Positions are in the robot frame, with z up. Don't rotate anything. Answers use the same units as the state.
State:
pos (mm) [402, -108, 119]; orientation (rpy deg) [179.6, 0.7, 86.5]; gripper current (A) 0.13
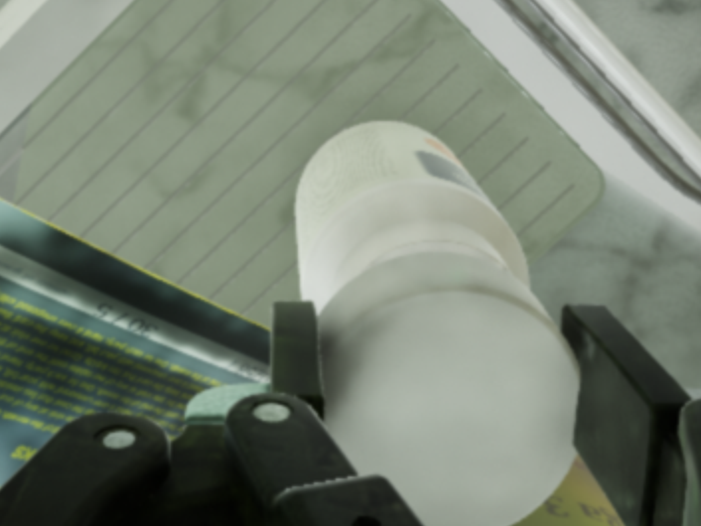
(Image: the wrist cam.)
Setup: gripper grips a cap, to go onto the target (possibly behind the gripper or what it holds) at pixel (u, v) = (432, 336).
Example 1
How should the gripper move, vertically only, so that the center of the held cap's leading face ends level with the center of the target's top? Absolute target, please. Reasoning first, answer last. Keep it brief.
Now at [402, -108, 119]
Move by [0, 0, -21]
x: 402 + 0 = 402
y: -108 + 0 = -108
z: 119 - 21 = 98
Answer: [402, -108, 98]
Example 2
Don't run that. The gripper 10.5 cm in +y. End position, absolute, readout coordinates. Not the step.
[402, -3, 119]
